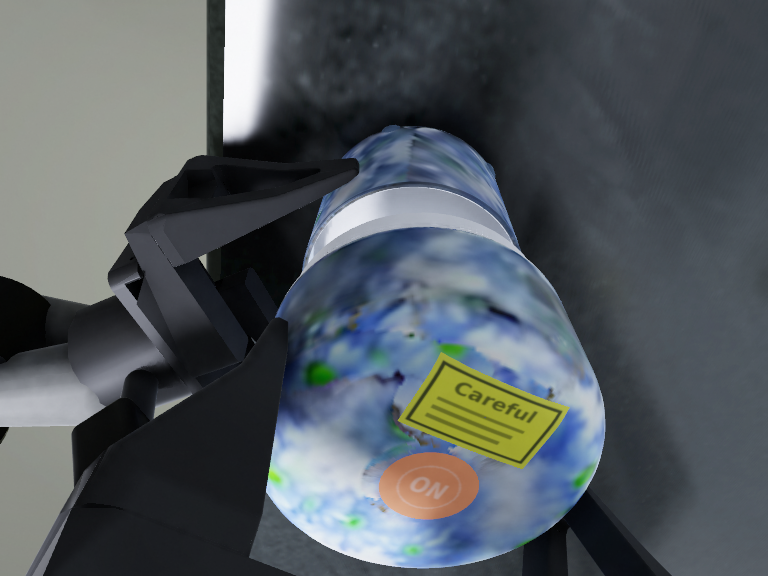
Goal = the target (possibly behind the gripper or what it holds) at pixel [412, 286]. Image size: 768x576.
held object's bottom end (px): [416, 329]
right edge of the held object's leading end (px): [546, 325]
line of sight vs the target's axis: 33°
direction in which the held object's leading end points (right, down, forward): [0.00, -0.53, 0.85]
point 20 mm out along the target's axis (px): [412, 316]
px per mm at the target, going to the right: 2.5
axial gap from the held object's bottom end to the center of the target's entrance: 46.2 mm
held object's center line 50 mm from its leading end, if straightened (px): [419, 453]
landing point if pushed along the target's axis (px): [415, 256]
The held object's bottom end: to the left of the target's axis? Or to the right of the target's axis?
right
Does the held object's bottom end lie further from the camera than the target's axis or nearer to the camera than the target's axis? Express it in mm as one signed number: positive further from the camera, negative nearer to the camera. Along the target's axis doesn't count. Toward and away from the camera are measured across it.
-13.8
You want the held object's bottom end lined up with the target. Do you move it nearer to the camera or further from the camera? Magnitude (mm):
further, 13.8 mm
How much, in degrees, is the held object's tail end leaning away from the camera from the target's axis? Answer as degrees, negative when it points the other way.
-1
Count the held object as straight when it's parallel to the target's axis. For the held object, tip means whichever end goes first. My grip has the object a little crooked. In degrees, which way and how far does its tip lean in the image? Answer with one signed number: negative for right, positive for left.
2°
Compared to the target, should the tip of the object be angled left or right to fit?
Right.
